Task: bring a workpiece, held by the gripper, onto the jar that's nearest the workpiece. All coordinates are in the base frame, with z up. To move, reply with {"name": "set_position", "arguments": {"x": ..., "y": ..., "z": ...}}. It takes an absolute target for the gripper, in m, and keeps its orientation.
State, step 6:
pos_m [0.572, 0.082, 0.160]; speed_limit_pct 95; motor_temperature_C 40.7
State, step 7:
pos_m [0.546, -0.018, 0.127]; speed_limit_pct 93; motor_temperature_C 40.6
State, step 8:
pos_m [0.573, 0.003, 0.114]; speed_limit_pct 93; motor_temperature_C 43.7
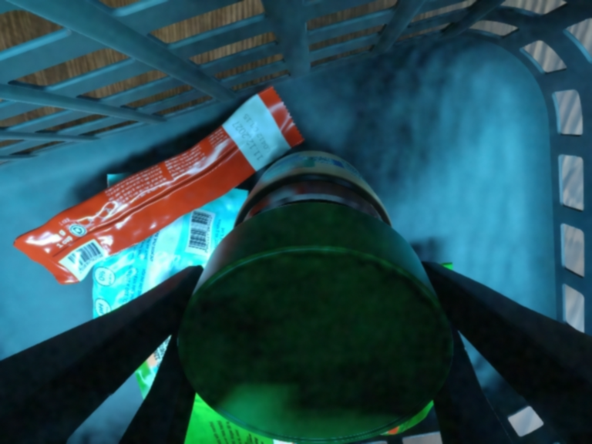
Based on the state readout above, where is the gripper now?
[0.573, 0.003, 0.114]
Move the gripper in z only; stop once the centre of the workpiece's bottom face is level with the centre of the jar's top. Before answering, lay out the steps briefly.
Now at [0.573, 0.003, 0.114]
Move by [0.000, 0.000, -0.015]
x: 0.573 + 0.000 = 0.573
y: 0.003 + 0.000 = 0.003
z: 0.114 - 0.015 = 0.099
=> {"name": "set_position", "arguments": {"x": 0.573, "y": 0.003, "z": 0.099}}
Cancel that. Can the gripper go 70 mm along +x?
{"name": "set_position", "arguments": {"x": 0.643, "y": 0.003, "z": 0.114}}
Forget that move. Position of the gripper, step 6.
[0.572, 0.082, 0.160]
